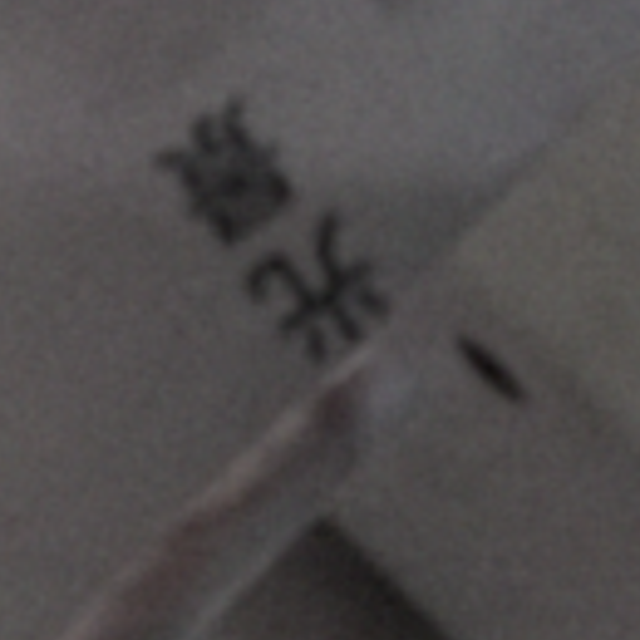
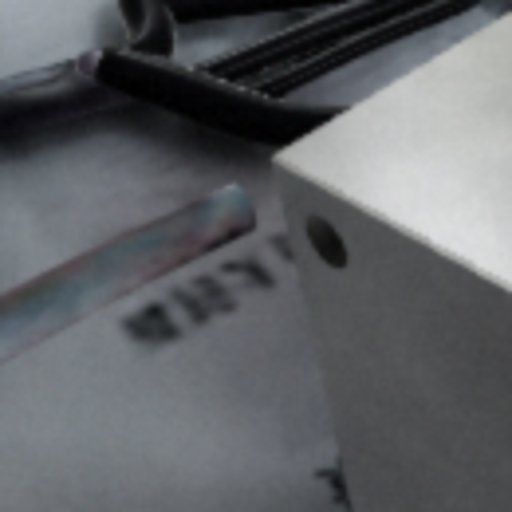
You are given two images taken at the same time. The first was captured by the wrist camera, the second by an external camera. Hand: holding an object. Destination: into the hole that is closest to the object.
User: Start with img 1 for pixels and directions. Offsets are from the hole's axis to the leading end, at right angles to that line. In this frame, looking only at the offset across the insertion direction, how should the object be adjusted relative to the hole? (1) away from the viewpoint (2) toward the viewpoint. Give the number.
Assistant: 1
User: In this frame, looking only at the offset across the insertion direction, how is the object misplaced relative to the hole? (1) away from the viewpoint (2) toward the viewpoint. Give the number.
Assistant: 2
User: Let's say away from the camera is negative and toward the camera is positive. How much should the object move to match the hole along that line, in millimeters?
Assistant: -5.9 mm
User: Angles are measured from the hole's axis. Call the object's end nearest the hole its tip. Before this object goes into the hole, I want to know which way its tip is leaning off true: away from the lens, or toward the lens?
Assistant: Away from the lens
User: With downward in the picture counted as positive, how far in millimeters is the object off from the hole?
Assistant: -3.4 mm
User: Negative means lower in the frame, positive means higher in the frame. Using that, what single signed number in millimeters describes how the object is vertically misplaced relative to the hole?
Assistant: +3.4 mm
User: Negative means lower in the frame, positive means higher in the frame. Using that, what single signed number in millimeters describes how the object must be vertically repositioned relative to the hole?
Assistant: -3.4 mm
